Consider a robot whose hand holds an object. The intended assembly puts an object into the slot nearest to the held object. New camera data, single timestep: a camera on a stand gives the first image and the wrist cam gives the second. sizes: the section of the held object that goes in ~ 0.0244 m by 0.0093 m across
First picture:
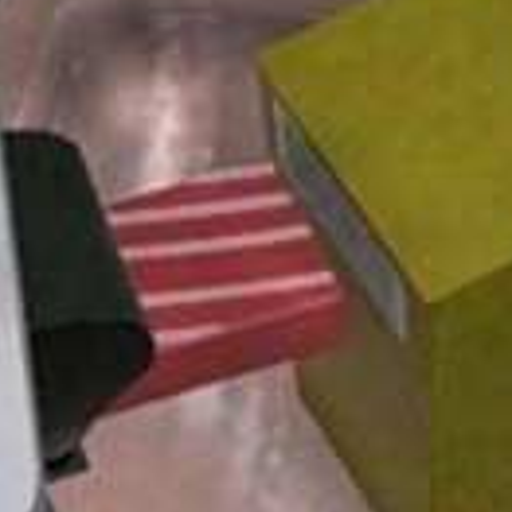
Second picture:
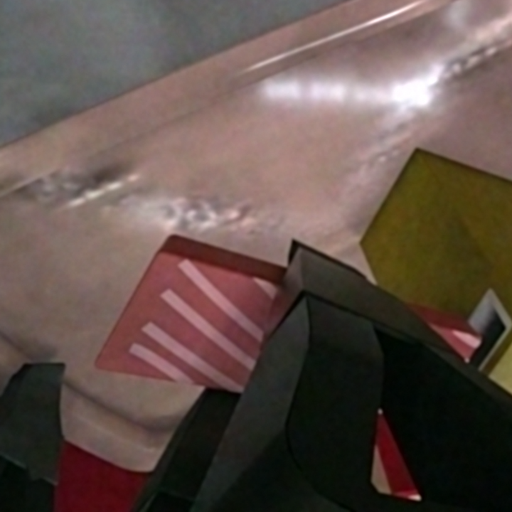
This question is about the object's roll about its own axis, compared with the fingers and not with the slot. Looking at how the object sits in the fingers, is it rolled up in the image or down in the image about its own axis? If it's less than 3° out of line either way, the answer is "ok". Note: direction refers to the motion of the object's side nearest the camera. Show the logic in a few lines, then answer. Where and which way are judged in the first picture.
Across its leading end, its midline runs from (272, 180) to (349, 320)
Square in the fingers, that would run from (271, 165) to (349, 334)
So it's rolled about 13° up in the image
Answer: Up
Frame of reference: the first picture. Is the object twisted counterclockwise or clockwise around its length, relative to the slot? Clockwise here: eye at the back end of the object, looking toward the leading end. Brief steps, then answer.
Across its leading end, its midline runs from (272, 180) to (349, 320)
Matched to the slot, that would run from (271, 169) to (349, 330)
So it's rolled about 9° counterclockwise
Answer: Counterclockwise
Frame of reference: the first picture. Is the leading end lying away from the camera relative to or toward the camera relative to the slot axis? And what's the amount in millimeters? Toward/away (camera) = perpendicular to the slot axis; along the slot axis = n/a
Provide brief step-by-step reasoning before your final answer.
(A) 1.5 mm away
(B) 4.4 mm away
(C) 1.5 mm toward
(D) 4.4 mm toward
The first picture: leading end at (310, 248), slot at (338, 219)
The second picture: leading end at (448, 368), slot at (469, 351)
Let g be the gap along the axis, d the offset away from the first picture's camera, and s the offset downward in the first picture
s ≈ 1.5 mm
In the first picture it looks 4.4 mm out along the axis: 0.97 g + 0.24 d = 4.4
In the second picture it looks 4.6 mm across the axis (down is positive): -0.94 d + 0.33 s = 4.6
Solving: g = 5.6 mm, d = -4.4 mm
Answer: D
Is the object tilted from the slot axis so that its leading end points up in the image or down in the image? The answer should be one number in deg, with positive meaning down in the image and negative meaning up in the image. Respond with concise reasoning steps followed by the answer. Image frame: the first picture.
Leading end at (310, 248)
10 mm back along its center line: (228, 274)
If it were straight, that would be at (233, 286)
The difference has a component of 12.4 px up in the image
At about 8.73 px/mm, that's 12.4 / 8.73 = 1.4 mm
Its back end leans asin(1.4 / 10) = 8° that way, so its leading end points down in the image
Answer: 8
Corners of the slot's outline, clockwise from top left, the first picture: (281, 111), (394, 274), (396, 328), (287, 168)
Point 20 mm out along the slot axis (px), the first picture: (187, 293)
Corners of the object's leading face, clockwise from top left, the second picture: (465, 316), (484, 337), (431, 420), (414, 397)
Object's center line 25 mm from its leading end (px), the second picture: (369, 350)
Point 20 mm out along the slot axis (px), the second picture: (403, 340)
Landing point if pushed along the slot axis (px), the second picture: (466, 370)
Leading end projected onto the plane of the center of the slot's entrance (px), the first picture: (352, 227)
